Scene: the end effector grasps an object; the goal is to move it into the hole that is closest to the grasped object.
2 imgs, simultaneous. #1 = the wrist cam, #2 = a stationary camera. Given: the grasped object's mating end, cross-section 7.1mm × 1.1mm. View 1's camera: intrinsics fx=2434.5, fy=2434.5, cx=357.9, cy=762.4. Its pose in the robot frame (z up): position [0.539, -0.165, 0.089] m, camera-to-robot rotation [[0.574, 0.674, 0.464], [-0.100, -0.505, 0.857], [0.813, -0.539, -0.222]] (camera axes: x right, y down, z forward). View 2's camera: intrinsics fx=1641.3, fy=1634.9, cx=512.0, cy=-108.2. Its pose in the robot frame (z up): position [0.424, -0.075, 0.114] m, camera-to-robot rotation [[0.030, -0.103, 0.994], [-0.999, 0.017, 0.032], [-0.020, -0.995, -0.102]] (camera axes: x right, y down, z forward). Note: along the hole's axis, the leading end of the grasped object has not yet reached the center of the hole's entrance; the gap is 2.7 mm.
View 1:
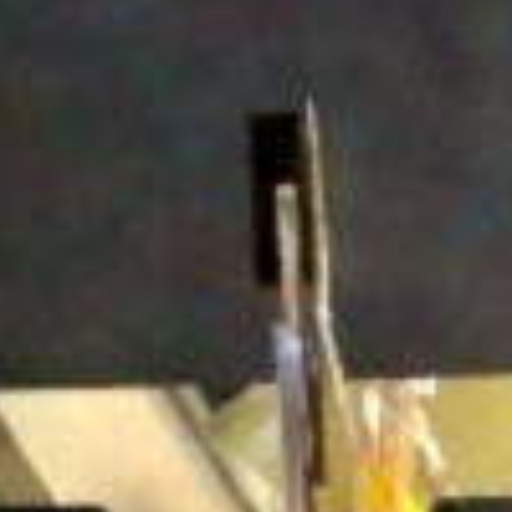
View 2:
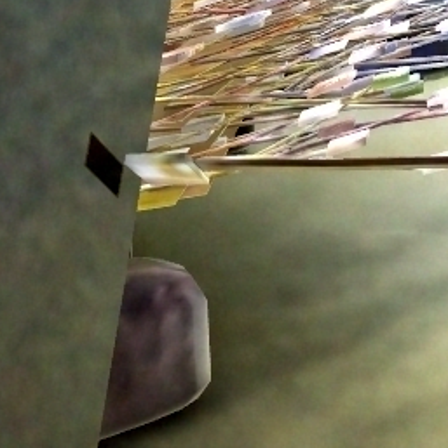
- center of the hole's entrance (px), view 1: (282, 201)
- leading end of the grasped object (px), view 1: (289, 247)
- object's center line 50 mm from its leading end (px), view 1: (308, 483)
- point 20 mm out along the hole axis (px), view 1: (290, 296)
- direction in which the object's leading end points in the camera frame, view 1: [-0.04, -0.37, 0.93]
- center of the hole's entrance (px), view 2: (104, 165)
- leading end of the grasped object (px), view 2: (137, 169)
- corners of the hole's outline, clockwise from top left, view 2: (91, 133), (122, 165), (117, 196), (86, 165)
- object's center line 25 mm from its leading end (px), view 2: (382, 168)
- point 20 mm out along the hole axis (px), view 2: (305, 168)
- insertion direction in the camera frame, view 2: [-0.99, 0.01, 0.12]
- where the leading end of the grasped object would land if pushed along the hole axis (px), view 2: (111, 169)
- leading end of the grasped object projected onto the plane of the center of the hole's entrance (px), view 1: (288, 236)

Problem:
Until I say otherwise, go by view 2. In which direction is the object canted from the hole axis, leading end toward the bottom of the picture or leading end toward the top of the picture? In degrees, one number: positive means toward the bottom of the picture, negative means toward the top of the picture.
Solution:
1.1

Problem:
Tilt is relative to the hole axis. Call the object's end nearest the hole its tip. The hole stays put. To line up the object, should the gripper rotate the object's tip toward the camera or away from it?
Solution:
Rotate the tip 4.3° toward the camera.

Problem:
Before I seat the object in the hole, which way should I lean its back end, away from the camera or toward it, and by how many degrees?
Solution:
Away from the camera, by 4.3 degrees.

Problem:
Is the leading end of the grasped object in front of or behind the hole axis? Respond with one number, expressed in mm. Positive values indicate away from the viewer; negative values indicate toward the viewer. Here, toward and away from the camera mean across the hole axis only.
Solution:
2.0

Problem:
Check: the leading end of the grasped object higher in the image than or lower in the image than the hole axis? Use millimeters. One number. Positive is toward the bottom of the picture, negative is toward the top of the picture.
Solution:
0.4

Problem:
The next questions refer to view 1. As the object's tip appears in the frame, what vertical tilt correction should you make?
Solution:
Tip tilted up

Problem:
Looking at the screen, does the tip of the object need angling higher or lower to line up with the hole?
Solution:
Higher
